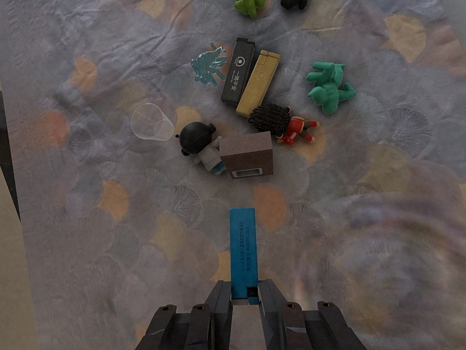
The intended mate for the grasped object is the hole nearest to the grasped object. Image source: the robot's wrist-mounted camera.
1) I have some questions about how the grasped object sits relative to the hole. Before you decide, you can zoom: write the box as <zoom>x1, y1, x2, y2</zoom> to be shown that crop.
<zoom>120, 110, 320, 310</zoom>
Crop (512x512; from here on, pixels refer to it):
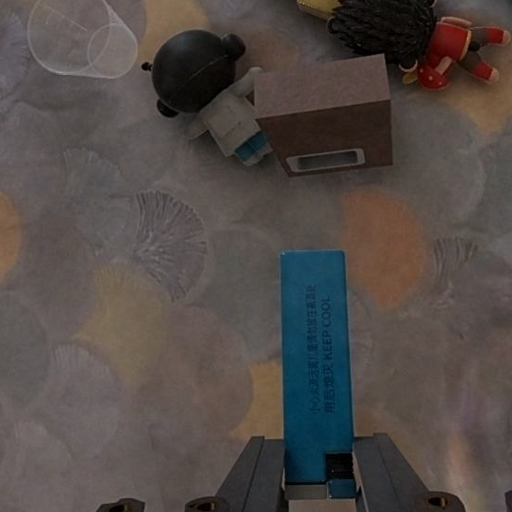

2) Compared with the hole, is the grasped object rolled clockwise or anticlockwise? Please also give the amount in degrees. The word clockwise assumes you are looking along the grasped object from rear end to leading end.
9 degrees clockwise

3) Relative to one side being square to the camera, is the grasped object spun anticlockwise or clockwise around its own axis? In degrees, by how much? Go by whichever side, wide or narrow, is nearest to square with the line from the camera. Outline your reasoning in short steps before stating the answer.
Across its leading end, its midline runs from (280, 251) to (344, 250)
Square to the camera, that would run from (280, 251) to (344, 250)
So it's rolled about 0°
Answer: 0 degrees

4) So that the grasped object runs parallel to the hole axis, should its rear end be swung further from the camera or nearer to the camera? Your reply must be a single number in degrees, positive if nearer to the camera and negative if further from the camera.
12

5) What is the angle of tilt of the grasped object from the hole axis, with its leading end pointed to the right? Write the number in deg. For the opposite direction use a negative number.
2

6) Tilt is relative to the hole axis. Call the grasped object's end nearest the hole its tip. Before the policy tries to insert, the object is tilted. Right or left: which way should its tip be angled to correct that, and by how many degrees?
Left, 2 degrees

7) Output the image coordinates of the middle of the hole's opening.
(326, 160)

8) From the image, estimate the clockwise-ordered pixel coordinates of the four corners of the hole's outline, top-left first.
(292, 158), (356, 150), (358, 163), (298, 170)

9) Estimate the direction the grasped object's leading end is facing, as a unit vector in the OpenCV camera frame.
[-0.03, -0.98, 0.21]

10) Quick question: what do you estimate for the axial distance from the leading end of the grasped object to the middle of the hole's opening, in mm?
35.6

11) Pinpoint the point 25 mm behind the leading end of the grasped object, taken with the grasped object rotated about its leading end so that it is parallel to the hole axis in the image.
(316, 322)

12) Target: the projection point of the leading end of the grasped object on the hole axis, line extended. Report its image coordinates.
(332, 249)

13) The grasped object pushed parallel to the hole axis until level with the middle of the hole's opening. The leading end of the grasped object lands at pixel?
(307, 162)
